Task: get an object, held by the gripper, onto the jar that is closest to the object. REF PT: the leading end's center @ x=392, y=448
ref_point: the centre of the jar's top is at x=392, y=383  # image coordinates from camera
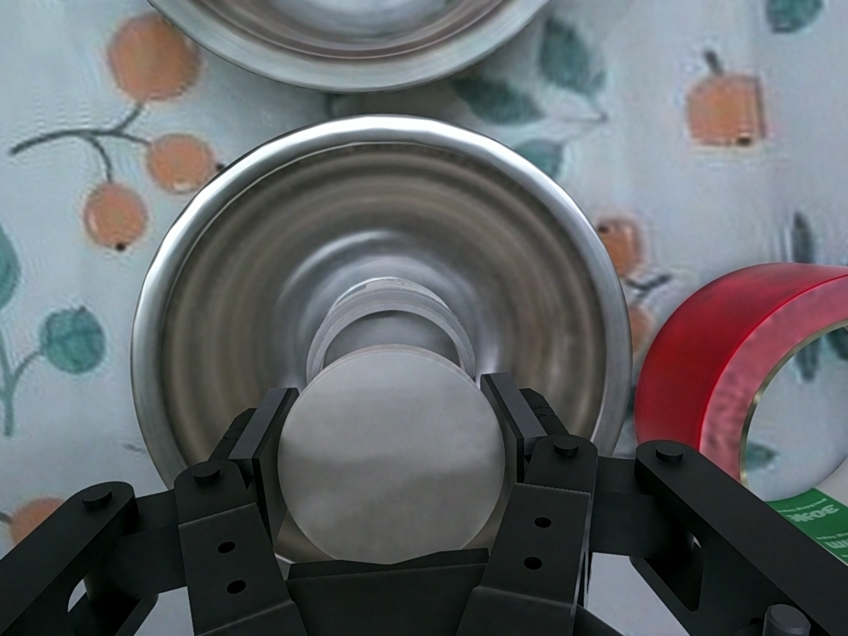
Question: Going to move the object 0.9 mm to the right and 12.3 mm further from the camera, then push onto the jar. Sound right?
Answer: No. That move goes the wrong way. Swing the object's back end 5.3° further from the camera, pivoting on its leading end. Shift the object 0.9 mm to the right and 12.3 mm nearer to the camera. Then slide it straight on.
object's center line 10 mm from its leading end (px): x=392, y=460
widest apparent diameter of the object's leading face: 211 px
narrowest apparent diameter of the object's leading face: 206 px
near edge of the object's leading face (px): x=387, y=343

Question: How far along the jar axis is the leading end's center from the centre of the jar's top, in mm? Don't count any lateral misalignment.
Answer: Hard to tell from nearly end-on: probably 9 to 26 mm. A look from the side would settle it.
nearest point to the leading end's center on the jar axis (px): x=393, y=399
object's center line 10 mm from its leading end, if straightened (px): x=393, y=464
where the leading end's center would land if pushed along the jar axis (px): x=391, y=428
